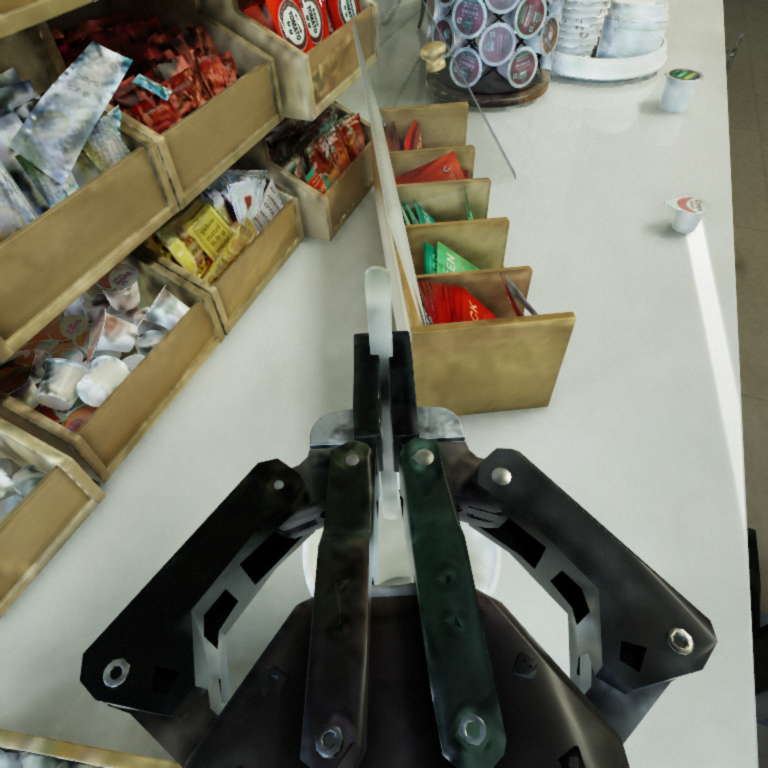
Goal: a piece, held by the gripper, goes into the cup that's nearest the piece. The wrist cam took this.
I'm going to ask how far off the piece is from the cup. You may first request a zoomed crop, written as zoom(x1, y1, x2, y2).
zoom(210, 310, 630, 730)
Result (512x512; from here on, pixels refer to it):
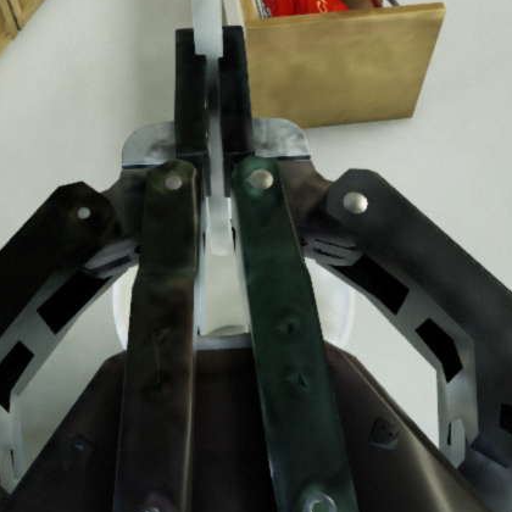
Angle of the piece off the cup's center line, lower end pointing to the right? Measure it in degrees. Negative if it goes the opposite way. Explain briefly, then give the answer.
Lower end at [220, 254]
50 mm back along its center line: [216, 183]
If it were straight, that would be at [216, 180]
The difference has a component of 0.0 px to the right
At about 3.24 px/mm, that's 0.0 / 3.24 = 0.0 mm
Its tail end leans asin(0.0 / 50) = 0° that way
So: 0
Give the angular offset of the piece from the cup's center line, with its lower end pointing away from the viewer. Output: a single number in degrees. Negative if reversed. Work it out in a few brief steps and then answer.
Lower end at [220, 254]
50 mm back along its center line: [216, 183]
If it were straight, that would be at [216, 180]
The difference has a component of 3.3 px toward the viewer
At about 2.76 px/mm, that's 3.3 / 2.76 = 1.2 mm
Its tail end leans asin(1.2 / 50) = 1° that way, so its lower end points away from the viewer
So: 1
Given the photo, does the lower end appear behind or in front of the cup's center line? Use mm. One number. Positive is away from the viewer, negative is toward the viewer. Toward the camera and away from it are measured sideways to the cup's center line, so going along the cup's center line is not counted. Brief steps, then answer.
Lower end at [220, 254], cup at [232, 284]
Gap along the axis ≈ 2.7 mm
Pushed straight in, it lands at [221, 257]
Its miss has a component of 27.0 px away from the viewer
Scale that way ≈ 2.57 px/mm
Offset = 27.0 / 2.57 = 10.5 mm
So: 10.5
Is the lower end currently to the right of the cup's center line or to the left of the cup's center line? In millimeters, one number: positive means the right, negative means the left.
-4.0
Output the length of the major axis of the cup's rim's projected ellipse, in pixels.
228 px
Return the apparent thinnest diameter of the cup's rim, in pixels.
219 px
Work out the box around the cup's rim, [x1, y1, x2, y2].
[120, 186, 346, 406]
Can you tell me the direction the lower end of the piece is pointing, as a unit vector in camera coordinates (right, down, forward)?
[0.04, 0.63, 0.77]
